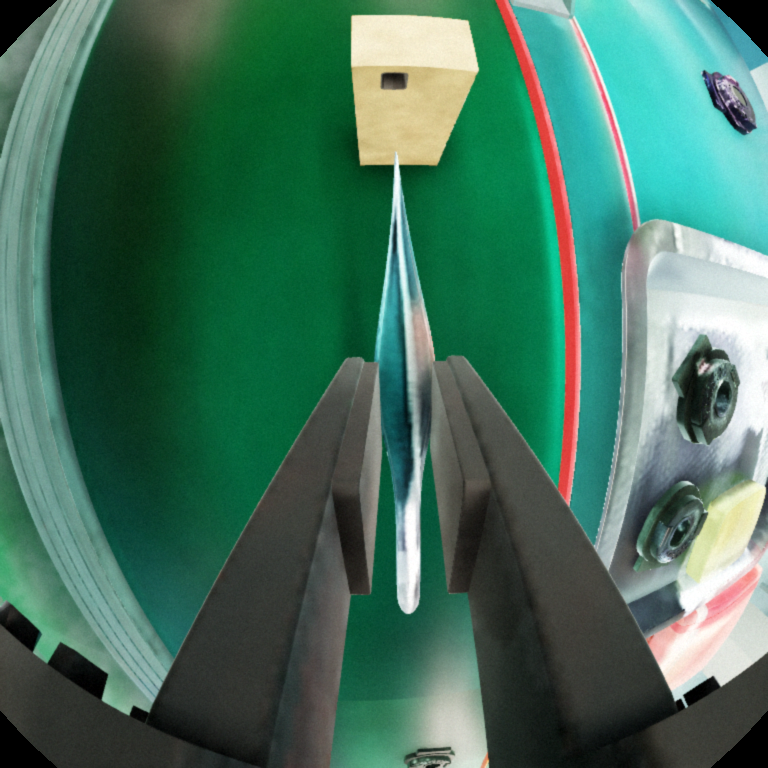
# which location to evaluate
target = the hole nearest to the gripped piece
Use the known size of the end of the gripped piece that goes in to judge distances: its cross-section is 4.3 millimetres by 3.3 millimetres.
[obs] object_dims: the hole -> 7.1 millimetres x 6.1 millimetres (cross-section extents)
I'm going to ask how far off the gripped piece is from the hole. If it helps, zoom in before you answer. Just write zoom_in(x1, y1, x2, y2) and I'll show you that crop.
zoom_in(230, 40, 540, 350)
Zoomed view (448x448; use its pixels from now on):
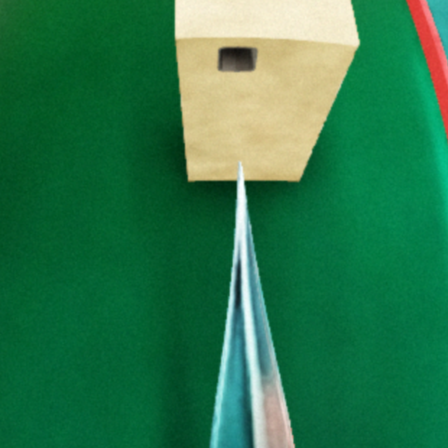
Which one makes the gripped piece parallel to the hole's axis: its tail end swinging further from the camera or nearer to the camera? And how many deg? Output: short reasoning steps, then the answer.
If it were straight, the gripped piece would be seen about 63° from end-on
It's seen about 65° from end-on
Its tail end leans 65 - 63 = 2° further from the camera, so its leading end points nearer to the camera
Answer: Nearer, 2°
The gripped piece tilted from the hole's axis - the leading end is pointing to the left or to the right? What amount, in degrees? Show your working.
Leading end at (240, 165)
30 mm back along its center line: (248, 347)
If it were straight, that would be at (247, 346)
The difference has a component of 1.5 px to the right
At about 6.7 px/mm, that's 1.5 / 6.7 = 0.2 mm
Its tail end leans asin(0.2 / 30) = 0° that way
Answer: 0°
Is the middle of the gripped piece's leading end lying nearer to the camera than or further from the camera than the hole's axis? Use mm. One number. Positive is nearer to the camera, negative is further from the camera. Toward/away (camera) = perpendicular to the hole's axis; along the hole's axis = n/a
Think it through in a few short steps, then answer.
Leading end at (240, 165), hole at (237, 59)
Gap along the axis ≈ 24.1 mm
Pushed straight in, it lands at (234, 54)
Its miss has a component of 5.2 px nearer to the camera
Scale that way ≈ 3.25 px/mm
Offset = 5.2 / 3.25 = 1.6 mm
Answer: +1.6
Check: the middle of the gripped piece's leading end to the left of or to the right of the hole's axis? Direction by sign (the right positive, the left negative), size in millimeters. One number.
-0.4
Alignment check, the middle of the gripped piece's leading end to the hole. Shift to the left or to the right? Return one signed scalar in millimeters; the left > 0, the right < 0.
-0.4
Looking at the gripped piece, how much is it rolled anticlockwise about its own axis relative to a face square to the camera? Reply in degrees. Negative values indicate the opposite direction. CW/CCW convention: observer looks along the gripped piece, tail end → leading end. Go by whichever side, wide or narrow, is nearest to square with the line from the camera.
+5
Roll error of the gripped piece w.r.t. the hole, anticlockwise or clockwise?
Anticlockwise
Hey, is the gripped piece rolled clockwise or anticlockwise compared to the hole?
Anticlockwise
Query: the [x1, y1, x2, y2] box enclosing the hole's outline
[219, 47, 256, 70]
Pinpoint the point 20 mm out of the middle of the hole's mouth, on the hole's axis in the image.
(242, 148)
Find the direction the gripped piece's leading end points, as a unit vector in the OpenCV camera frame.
[-0.04, -0.98, -0.21]
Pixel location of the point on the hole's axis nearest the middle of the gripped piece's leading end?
(243, 169)
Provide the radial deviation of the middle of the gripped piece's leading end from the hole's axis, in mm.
1.7 mm
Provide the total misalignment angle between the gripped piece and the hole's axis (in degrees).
2°
